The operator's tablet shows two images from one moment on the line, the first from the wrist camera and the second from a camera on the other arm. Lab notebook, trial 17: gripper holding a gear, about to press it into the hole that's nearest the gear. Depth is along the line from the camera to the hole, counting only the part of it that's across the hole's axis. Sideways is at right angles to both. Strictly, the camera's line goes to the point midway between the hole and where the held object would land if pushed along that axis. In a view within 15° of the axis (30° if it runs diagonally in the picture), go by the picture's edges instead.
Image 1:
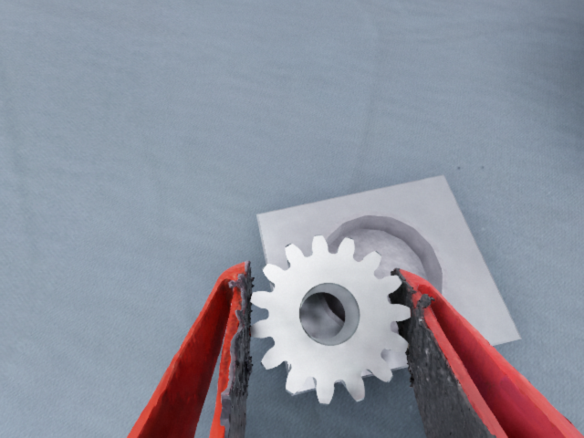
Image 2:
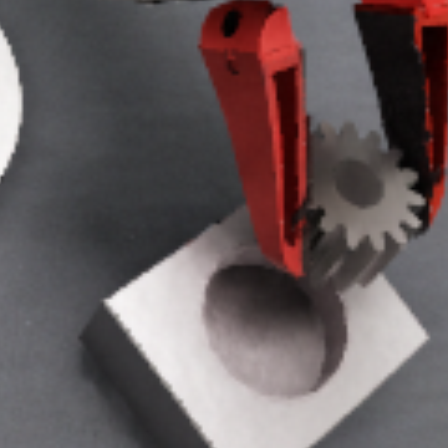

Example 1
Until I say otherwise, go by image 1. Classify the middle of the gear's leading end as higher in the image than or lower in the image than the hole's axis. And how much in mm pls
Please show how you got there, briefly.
Leading end at [322, 315], hole at [379, 271]
Gap along the axis ≈ 10.2 mm
Pushed straight in, it lands at [320, 318]
Its miss has a component of 46.8 px toward the bottom of the picture
Scale that way ≈ 2.73 px/mm
Offset = 46.8 / 2.73 = 17.1 mm
Answer: Lower, 17.1 mm
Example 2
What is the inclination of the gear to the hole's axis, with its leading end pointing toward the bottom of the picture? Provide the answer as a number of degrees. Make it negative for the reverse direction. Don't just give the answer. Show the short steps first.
Leading end at [322, 315]
20 mm back along its center line: [327, 313]
If it were straight, that would be at [326, 306]
The difference has a component of 7.4 px toward the bottom of the picture
At about 3.75 px/mm, that's 7.4 / 3.75 = 2.0 mm
Its tail end leans asin(2.0 / 20) = 6° that way, so its leading end points toward the top of the picture
Answer: -6
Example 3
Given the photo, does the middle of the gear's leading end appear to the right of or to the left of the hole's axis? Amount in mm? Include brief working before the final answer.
Leading end at [322, 315], hole at [379, 271]
Gap along the axis ≈ 10.2 mm
Pushed straight in, it lands at [320, 318]
Its miss has a component of 61.7 px left
Scale that way ≈ 2.71 px/mm
Offset = 61.7 / 2.71 = 22.8 mm
Answer: Left, 22.8 mm
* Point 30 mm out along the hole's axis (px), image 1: [401, 246]
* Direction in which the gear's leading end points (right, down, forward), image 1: [0.02, 0.30, 0.95]
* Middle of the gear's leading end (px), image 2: [324, 229]
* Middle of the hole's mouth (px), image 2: [277, 319]
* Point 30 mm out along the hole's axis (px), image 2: [322, 281]
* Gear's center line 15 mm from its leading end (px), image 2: [343, 202]
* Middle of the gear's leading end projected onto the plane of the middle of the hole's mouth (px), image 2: [310, 243]
